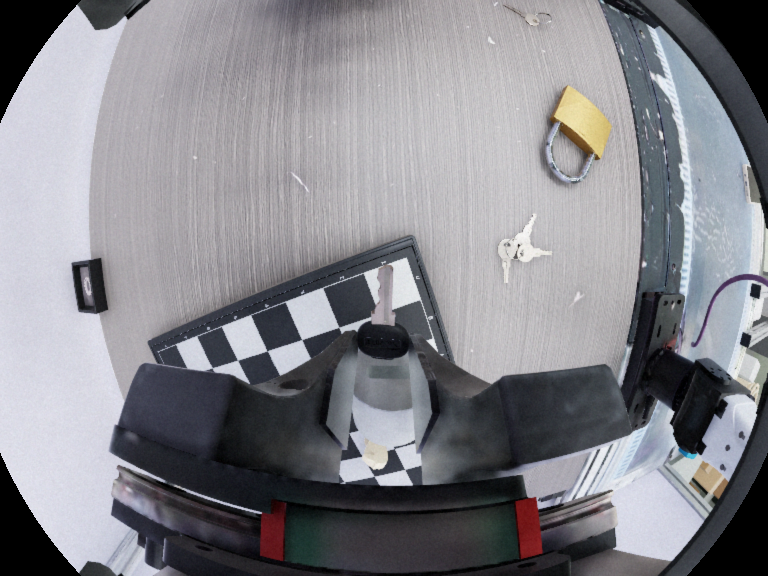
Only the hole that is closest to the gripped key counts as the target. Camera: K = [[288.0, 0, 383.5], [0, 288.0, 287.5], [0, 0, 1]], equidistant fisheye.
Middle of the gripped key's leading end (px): x=382, y=355
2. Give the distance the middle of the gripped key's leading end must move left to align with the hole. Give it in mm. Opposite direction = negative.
-6
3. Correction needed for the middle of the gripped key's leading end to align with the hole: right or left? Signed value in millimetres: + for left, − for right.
-6
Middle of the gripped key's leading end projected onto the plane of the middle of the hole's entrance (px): x=382, y=371
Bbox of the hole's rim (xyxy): [366, 365, 419, 378]
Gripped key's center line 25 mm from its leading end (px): x=383, y=327
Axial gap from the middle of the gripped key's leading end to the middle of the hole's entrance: 14 mm
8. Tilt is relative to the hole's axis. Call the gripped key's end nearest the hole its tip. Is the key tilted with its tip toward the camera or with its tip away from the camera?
It's tilted 9° with its tip away from the camera.
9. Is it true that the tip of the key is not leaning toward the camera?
Yes
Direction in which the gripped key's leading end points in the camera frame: [-0.01, 0.71, 0.70]
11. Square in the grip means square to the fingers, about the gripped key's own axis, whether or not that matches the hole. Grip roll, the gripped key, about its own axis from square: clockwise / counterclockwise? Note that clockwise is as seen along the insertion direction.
Clockwise
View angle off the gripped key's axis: 32°
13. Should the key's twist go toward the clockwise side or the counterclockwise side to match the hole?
counterclockwise
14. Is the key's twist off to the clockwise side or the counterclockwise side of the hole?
clockwise
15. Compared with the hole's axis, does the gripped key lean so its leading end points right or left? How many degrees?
1° left
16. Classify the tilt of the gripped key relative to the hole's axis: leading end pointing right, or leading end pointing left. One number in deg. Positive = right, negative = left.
-1
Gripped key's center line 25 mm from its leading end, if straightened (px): x=382, y=321
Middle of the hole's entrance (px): x=392, y=372
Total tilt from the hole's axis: 9°
